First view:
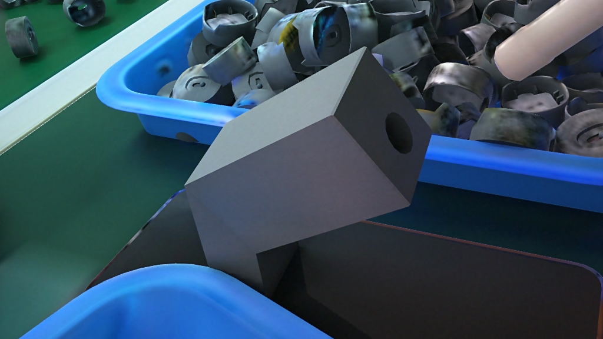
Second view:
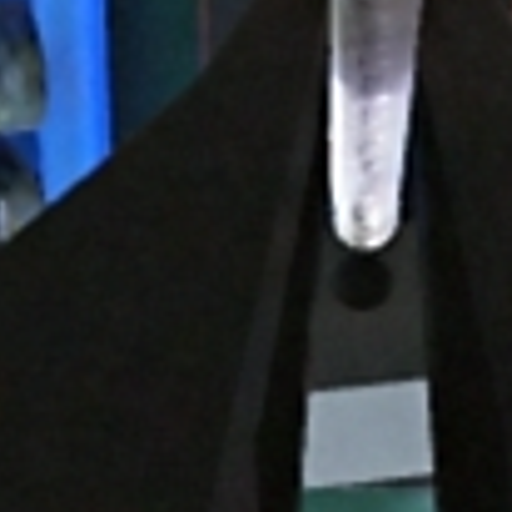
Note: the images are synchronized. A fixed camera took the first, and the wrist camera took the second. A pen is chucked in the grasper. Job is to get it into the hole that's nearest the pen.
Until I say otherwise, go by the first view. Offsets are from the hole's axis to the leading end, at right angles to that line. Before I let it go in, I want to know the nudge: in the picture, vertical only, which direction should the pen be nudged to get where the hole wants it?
Down

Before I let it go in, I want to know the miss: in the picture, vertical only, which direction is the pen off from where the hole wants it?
Up

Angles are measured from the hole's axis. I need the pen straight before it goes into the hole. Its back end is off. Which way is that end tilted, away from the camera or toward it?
Toward the camera.

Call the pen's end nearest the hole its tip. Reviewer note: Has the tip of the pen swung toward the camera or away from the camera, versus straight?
The tip has swung 4° away from the camera.

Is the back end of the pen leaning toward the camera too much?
Yes

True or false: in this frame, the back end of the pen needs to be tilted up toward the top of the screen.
False

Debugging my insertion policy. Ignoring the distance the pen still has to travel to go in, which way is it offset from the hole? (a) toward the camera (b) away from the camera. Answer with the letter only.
a

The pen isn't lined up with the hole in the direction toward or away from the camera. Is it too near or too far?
Too near
